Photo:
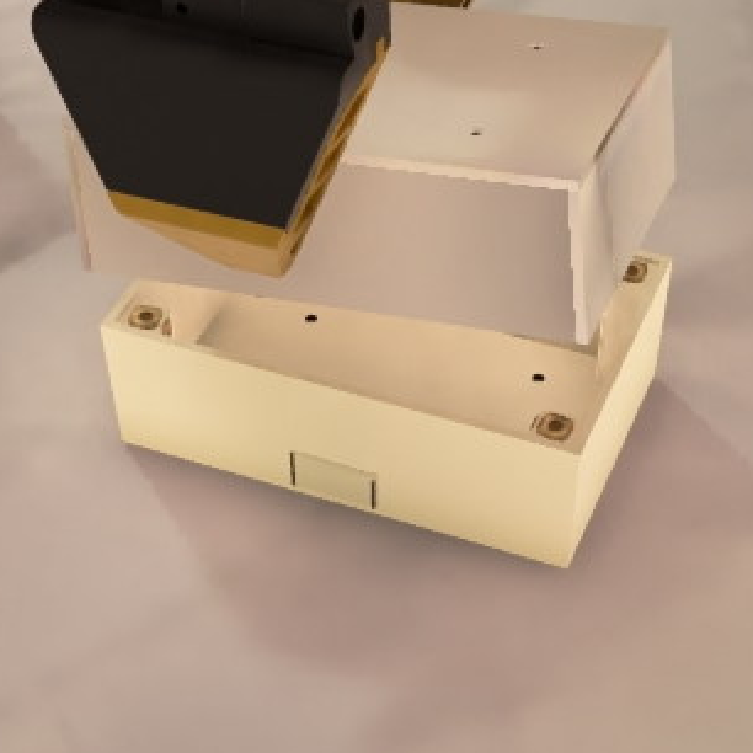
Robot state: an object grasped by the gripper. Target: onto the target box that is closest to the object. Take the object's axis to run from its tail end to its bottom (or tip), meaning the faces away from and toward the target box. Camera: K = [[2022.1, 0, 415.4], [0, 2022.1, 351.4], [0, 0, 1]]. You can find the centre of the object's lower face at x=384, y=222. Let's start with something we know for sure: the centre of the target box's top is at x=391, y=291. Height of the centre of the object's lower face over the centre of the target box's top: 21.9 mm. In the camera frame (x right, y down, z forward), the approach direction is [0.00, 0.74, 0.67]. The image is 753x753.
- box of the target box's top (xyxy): [98, 151, 673, 456]
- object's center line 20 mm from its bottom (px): x=377, y=140
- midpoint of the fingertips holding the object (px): x=316, y=181
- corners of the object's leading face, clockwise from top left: x=219, y=123, x=675, y=176, x=587, y=344, x=83, y=270
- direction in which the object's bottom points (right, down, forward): [0.07, 0.83, 0.56]
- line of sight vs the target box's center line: 49 degrees
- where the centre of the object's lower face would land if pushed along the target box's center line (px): x=386, y=300
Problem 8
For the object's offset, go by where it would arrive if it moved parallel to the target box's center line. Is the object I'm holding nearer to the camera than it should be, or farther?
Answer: It's nearer than it should be.
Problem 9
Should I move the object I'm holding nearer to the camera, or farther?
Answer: I should move it farther.
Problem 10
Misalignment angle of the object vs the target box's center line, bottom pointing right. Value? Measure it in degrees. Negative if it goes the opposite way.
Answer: +4
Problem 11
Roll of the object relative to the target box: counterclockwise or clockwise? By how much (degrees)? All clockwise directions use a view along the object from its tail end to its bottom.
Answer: counterclockwise, 1 degree
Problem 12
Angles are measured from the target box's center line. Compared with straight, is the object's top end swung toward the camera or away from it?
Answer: The top end is swung away from the camera.
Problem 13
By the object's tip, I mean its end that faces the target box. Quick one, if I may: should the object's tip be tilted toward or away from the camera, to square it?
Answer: Away
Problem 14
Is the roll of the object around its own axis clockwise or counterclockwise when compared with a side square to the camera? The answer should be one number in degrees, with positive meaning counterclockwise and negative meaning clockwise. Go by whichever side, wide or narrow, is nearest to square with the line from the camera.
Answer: -24
